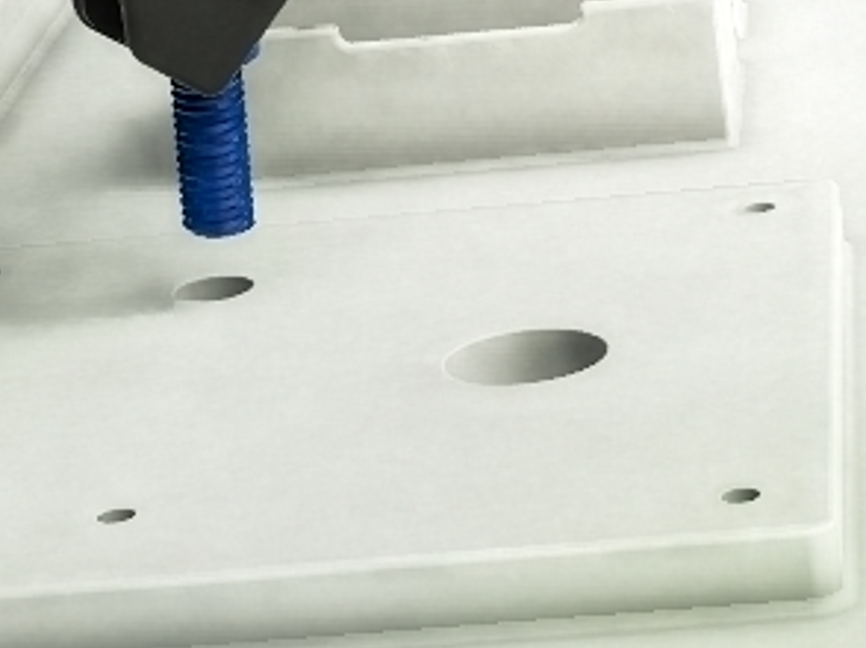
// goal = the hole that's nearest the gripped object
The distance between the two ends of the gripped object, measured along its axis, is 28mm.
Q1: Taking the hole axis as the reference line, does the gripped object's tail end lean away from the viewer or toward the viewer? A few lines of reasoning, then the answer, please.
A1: Bottom at (218, 224)
10 mm back along its center line: (211, 141)
If it were straight, that would be at (207, 138)
The difference has a component of 2.7 px toward the viewer
At about 2.41 px/mm, that's 2.7 / 2.41 = 1.1 mm
Its tail end leans asin(1.1 / 10) = 6° that way, so its bottom points away from the viewer
=> toward

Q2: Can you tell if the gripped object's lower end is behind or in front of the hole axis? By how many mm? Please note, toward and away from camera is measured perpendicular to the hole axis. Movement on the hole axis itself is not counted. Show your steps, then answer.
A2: Bottom at (218, 224), hole at (213, 288)
Gap along the axis ≈ 8.8 mm
Pushed straight in, it lands at (228, 299)
Its miss has a component of 13.6 px toward the viewer
Scale that way ≈ 2.68 px/mm
Offset = 13.6 / 2.68 = 5.1 mm
=> in front, 5.1 mm

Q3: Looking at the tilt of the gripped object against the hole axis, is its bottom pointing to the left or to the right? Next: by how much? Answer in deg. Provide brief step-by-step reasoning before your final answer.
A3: Bottom at (218, 224)
10 mm back along its center line: (211, 141)
If it were straight, that would be at (207, 138)
The difference has a component of 3.9 px to the right
At about 9.09 px/mm, that's 3.9 / 9.09 = 0.4 mm
Its tail end leans asin(0.4 / 10) = 2° that way, so its bottom points to the left
=> left, 2°
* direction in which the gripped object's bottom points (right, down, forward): [0.05, 0.94, 0.34]
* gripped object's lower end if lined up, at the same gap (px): (203, 213)
